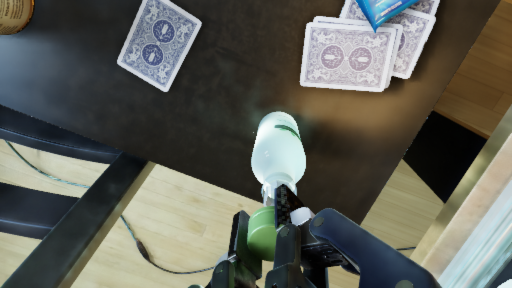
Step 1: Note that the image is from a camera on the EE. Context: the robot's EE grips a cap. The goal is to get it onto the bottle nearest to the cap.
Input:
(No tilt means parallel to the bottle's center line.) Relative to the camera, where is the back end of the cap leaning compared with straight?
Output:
Away from the camera
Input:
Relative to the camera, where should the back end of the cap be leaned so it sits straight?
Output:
Toward the camera
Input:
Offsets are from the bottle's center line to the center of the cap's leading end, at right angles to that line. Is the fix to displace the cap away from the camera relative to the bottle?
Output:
Yes
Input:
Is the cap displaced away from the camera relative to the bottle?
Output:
No
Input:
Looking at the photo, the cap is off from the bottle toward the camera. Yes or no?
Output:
Yes
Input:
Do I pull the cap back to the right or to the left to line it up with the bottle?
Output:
right
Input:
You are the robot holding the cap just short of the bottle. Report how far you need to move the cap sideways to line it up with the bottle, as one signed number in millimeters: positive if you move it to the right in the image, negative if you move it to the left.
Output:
+4.7 mm
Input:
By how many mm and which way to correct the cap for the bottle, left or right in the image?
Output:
4.7 mm right
